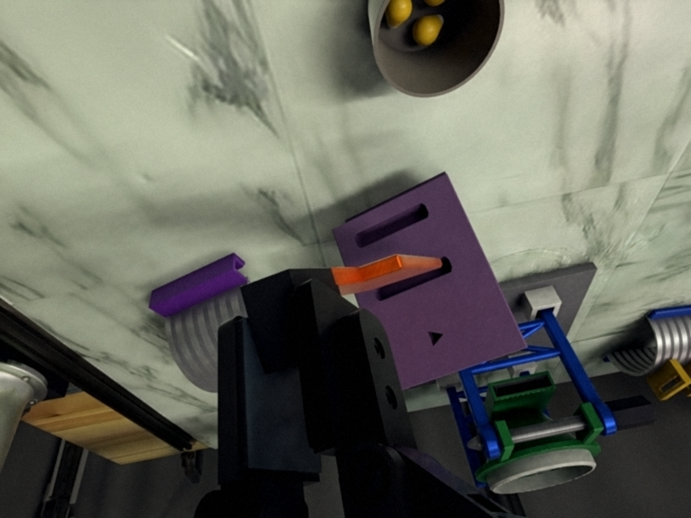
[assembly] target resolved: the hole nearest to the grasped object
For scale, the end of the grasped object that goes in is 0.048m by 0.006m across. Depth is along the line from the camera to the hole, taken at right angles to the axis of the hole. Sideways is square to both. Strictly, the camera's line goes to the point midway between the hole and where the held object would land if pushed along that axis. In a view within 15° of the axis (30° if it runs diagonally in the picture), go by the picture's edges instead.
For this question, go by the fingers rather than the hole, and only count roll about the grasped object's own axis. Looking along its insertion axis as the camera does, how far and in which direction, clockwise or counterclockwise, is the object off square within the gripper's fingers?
It's 6° clockwise off square in the fingers.
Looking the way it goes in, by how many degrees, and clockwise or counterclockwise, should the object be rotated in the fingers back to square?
It should be rotated 6° counterclockwise back to square.
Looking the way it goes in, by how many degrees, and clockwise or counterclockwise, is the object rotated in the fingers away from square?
It's rotated 6° clockwise away from square.
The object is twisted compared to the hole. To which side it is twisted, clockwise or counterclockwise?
Clockwise
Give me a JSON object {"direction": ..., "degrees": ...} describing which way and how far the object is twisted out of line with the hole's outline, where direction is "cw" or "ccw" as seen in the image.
{"direction": "cw", "degrees": 5}
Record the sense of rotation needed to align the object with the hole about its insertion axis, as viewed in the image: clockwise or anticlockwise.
anticlockwise
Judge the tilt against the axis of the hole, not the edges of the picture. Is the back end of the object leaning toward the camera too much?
Yes
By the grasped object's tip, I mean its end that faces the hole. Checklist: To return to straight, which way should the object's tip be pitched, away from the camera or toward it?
The tip should be pitched 5° toward the camera.
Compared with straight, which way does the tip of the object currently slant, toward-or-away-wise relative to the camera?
Away from the camera
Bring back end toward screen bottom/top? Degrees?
Toward screen top, 8°
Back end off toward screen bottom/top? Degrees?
Toward screen bottom, 8°
